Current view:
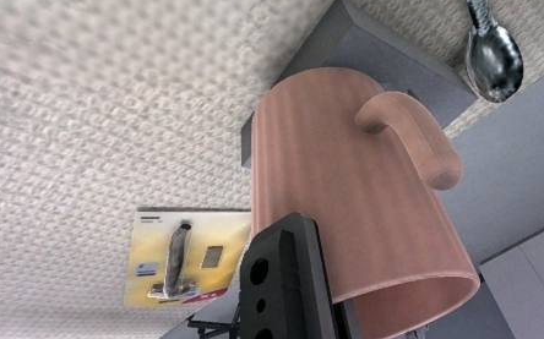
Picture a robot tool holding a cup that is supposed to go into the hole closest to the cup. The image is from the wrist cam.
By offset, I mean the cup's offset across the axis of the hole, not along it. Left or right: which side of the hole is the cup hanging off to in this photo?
left
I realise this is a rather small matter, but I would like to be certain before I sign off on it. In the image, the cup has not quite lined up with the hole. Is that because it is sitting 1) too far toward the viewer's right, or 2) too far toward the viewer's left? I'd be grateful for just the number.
2
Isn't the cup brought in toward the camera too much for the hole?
Yes
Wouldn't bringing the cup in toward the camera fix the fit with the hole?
No
